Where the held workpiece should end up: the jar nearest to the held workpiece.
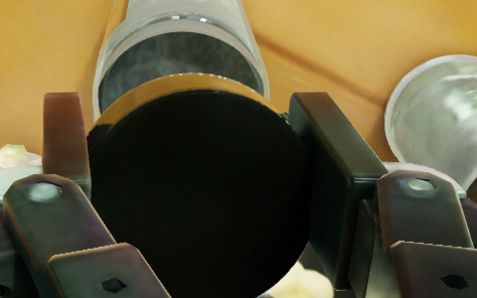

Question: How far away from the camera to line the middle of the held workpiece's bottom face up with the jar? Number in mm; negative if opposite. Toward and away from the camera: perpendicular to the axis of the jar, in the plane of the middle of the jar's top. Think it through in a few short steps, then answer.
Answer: Leading end at (187, 183), jar at (180, 104)
Gap along the axis ≈ 34.4 mm
Pushed straight on, it lands at (184, 122)
Its miss has a component of 17.9 px further from the camera
Scale that way ≈ 4.05 px/mm
Offset = 17.9 / 4.05 = 4.4 mm
=> -4.4

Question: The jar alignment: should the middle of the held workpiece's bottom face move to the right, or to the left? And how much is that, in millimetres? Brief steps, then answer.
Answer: Leading end at (187, 183), jar at (180, 104)
Gap along the axis ≈ 34.4 mm
Pushed straight on, it lands at (184, 122)
Its miss has a component of 3.3 px to the right
Scale that way ≈ 4.32 px/mm
Offset = 3.3 / 4.32 = 0.8 mm
=> left, 0.8 mm

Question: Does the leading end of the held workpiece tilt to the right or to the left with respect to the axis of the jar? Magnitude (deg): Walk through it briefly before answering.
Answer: Leading end at (187, 183)
10 mm back along its center line: (196, 202)
If it were straight, that would be at (188, 205)
The difference has a component of 7.4 px to the right
At about 5.43 px/mm, that's 7.4 / 5.43 = 1.4 mm
Its tail end leans asin(1.4 / 10) = 8° that way, so its leading end points to the left
=> left, 8°

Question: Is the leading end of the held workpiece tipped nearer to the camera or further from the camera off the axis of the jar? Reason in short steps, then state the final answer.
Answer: If it were straight, the held workpiece would be seen about 24° from end-on
It's seen about 22° from end-on
Its tail end leans 24 - 22 = 2° nearer to the camera, so its leading end points further from the camera
=> further
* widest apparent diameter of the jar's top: 158 px
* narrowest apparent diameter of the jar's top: 146 px
